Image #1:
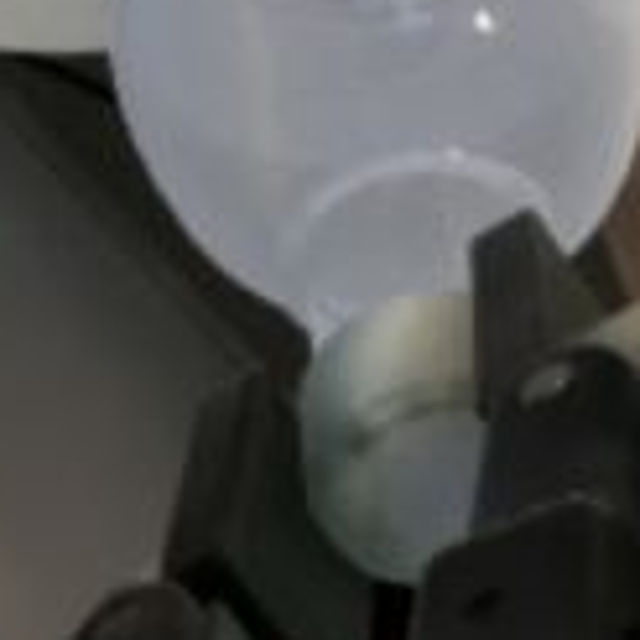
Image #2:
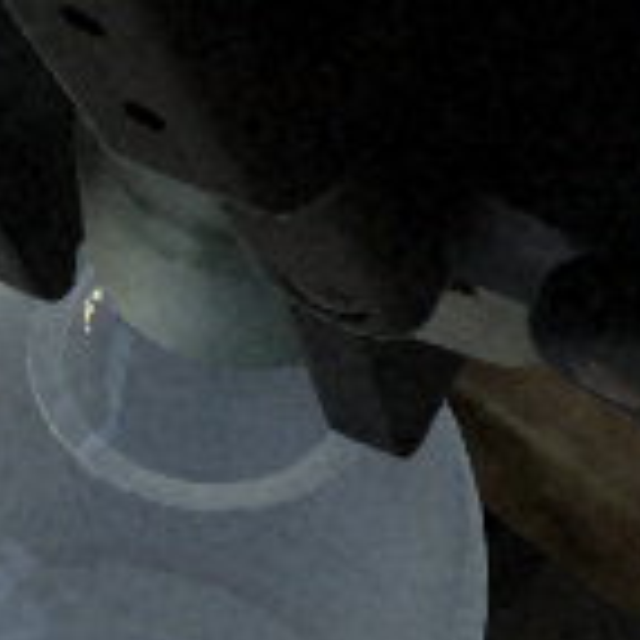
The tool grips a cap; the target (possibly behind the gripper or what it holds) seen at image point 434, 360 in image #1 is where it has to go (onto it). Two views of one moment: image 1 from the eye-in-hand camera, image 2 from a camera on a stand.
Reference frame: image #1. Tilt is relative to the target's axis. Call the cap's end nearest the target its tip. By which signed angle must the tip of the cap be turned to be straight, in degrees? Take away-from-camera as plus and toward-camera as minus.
-9.6°
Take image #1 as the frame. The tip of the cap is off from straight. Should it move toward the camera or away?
toward
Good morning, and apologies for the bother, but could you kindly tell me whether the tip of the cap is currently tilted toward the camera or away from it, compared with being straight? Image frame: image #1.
Away
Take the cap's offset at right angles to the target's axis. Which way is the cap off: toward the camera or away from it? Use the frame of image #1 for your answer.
Away from the camera, 2.0 mm.
